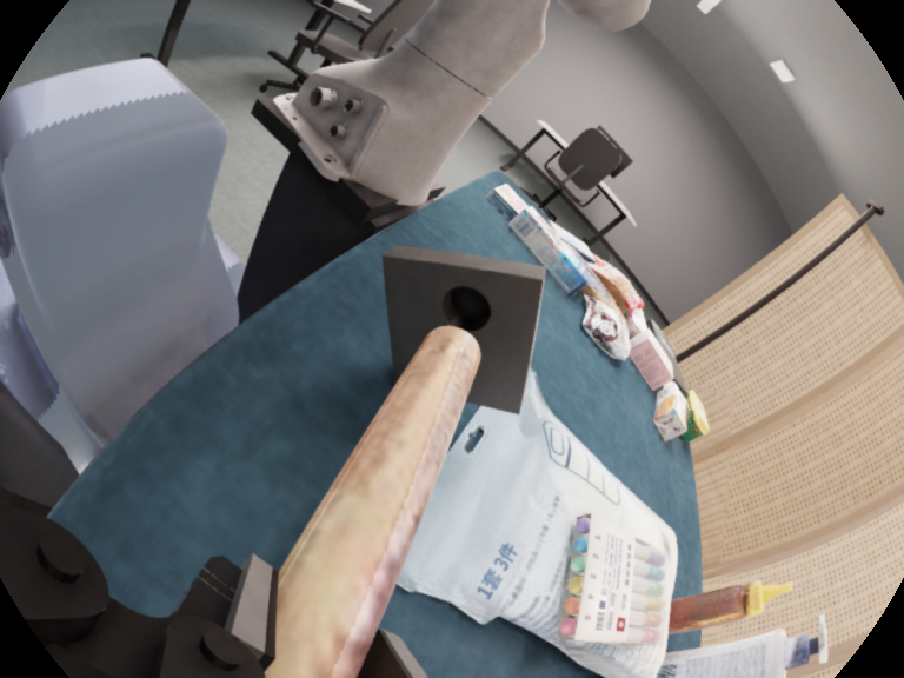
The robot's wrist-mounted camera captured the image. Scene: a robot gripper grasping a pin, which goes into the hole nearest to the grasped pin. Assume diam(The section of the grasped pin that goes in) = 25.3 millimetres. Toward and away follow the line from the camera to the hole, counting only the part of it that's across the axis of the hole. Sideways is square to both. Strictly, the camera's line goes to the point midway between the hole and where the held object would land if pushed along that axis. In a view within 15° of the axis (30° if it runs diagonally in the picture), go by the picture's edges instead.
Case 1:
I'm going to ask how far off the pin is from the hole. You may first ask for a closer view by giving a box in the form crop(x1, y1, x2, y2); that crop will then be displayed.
crop(340, 230, 620, 510)
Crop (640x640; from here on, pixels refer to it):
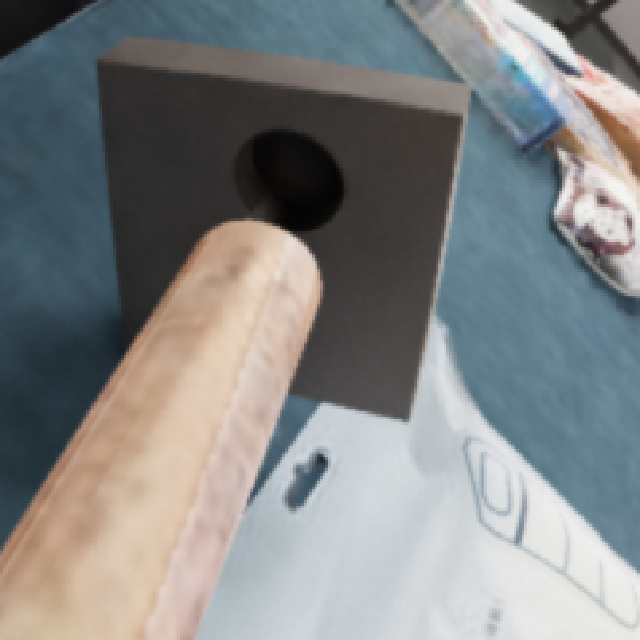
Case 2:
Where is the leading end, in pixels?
x=258, y=273
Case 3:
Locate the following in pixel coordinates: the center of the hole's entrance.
x=287, y=182
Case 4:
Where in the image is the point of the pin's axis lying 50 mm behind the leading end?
x=167, y=456
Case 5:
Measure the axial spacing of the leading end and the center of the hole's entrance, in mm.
40.5 mm
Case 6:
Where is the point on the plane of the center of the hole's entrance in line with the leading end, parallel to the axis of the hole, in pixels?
x=316, y=175
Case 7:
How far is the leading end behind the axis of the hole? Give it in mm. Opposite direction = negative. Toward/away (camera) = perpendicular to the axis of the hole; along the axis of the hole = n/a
-5.9
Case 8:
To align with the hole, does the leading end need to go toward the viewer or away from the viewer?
away
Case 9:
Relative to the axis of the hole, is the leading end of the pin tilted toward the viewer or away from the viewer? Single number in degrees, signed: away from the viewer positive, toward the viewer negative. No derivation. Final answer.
5.5
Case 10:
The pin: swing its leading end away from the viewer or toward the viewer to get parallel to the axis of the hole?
toward
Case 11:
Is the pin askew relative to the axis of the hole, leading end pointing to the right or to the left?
left
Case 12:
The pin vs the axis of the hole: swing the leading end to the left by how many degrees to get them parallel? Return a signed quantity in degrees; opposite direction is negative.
-2.3
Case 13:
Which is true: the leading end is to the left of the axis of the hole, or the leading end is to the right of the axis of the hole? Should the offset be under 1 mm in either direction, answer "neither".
right
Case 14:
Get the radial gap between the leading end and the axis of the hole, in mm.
7.6 mm
